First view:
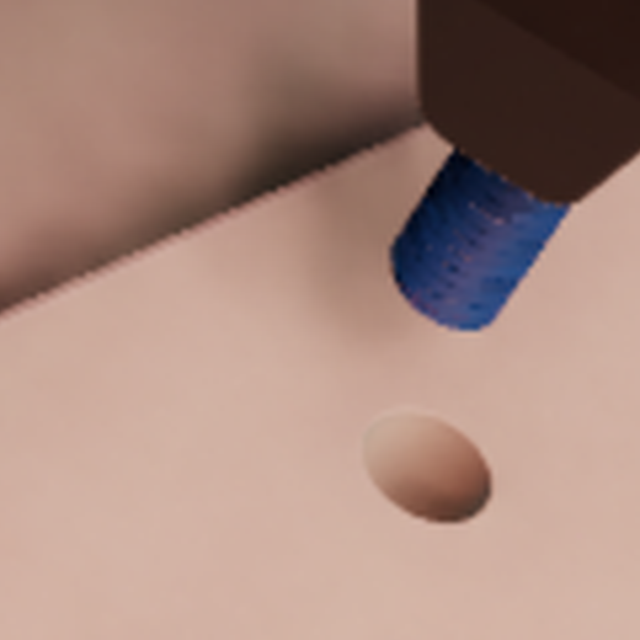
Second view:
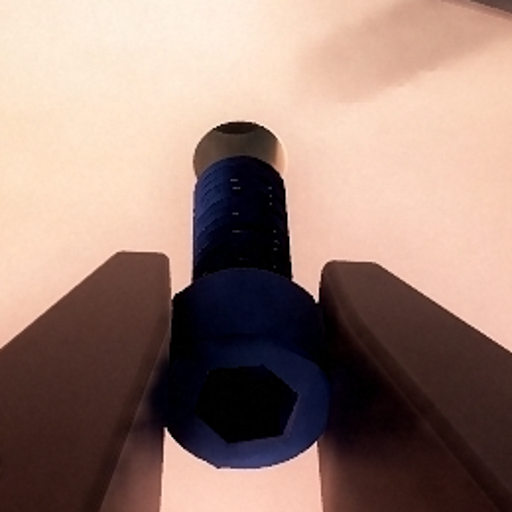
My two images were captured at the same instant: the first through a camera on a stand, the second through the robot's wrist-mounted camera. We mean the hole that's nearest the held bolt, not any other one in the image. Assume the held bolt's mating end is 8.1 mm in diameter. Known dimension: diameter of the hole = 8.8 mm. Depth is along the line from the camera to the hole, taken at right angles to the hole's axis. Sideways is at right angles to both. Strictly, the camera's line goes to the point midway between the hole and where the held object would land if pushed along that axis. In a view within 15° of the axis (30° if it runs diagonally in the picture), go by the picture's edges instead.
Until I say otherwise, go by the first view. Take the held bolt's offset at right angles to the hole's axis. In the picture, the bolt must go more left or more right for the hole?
More right
